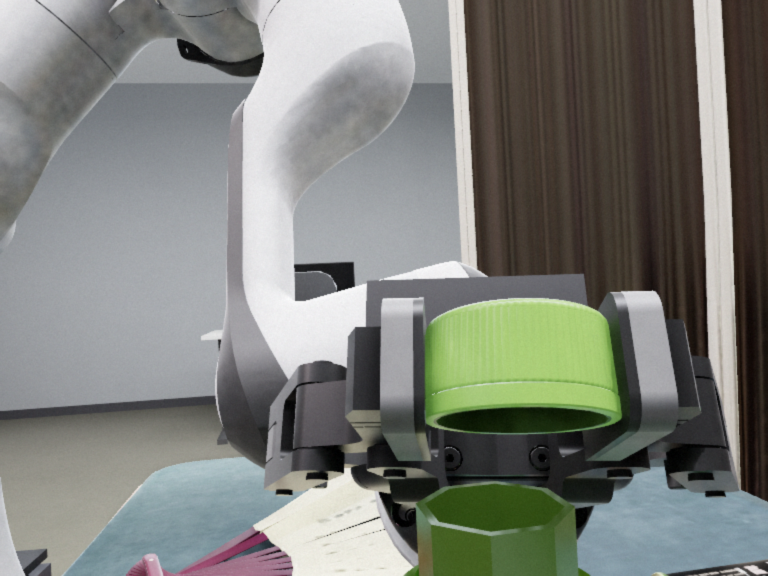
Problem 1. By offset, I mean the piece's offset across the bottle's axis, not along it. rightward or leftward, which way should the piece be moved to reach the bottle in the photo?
leftward
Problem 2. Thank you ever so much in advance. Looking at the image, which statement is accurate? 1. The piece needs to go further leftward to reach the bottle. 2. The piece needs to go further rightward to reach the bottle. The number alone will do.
1
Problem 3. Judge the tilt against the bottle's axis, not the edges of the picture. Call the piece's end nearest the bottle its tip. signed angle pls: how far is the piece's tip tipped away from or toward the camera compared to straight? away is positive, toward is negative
-21°
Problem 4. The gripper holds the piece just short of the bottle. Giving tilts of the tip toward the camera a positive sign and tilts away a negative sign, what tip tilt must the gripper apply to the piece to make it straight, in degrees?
-21°
